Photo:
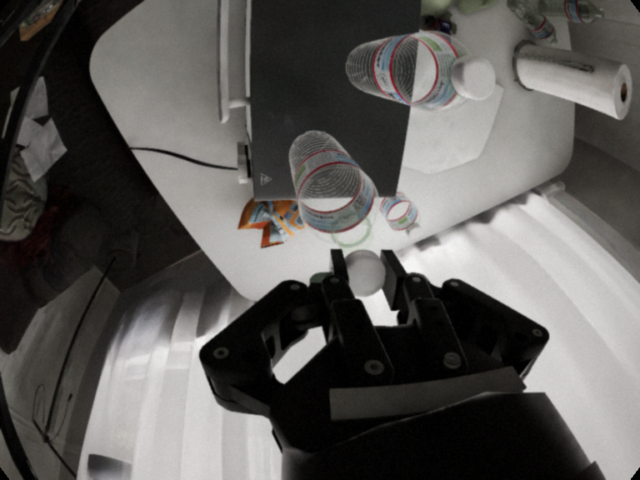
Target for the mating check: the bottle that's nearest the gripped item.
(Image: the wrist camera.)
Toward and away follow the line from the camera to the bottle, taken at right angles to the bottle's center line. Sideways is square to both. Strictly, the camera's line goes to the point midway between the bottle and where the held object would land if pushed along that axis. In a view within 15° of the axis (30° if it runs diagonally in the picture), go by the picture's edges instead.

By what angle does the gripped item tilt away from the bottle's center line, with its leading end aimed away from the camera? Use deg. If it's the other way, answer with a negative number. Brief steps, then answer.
If it were straight, the gripped item would be seen about 45° from end-on
It's seen about 25° from end-on
Its rear end leans 45 - 25 = 20° closer to the camera, so its leading end points farther from the camera
Answer: 20
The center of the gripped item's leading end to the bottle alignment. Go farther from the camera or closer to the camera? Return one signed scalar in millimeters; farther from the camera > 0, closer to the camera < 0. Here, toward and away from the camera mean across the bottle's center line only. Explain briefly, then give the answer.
Leading end at [361, 270], bottle at [351, 230]
Gap along the axis ≈ 25.6 mm
Pushed straight on, it lands at [351, 246]
Its miss has a component of 14.0 px farther from the camera
Scale that way ≈ 1.17 px/mm
Offset = 14.0 / 1.17 = 12.0 mm
Answer: -12.0
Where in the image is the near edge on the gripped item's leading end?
[353, 251]
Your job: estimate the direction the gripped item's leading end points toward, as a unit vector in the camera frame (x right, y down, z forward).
[-0.03, -0.28, 0.96]
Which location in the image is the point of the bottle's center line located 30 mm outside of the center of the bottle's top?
[364, 259]
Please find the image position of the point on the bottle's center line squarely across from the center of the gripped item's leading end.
[362, 254]
